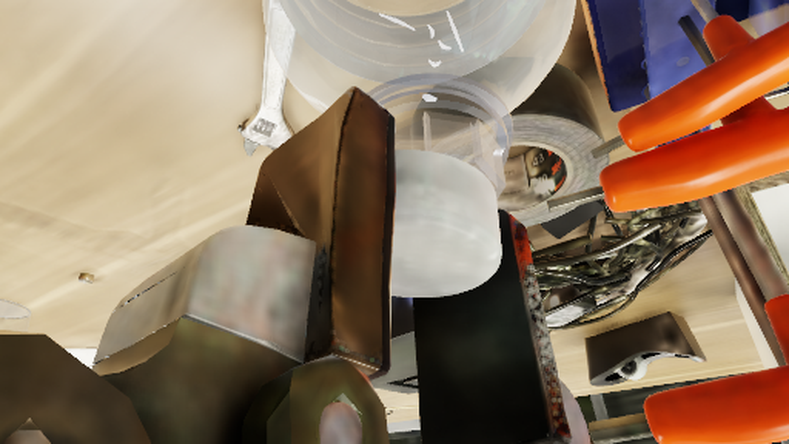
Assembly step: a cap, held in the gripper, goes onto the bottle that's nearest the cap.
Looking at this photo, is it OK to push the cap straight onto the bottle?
No. Tilt the cap's back end 5° right, pivoting on its leading end. Shift the cap 4 mm right. Then guide it straight on.
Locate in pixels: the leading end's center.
x=411, y=202
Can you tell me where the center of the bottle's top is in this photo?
x=436, y=194
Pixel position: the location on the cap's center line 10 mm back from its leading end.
x=407, y=258
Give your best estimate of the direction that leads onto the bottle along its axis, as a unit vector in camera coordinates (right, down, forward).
[-0.01, -0.85, 0.53]
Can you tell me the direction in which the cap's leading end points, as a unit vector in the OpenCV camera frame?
[0.08, -0.85, 0.52]
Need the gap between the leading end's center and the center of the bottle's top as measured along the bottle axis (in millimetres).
2 mm
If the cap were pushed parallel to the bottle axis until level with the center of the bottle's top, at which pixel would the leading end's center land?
x=411, y=193
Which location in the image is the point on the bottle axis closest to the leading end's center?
x=437, y=203
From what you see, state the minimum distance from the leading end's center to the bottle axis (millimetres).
4 mm
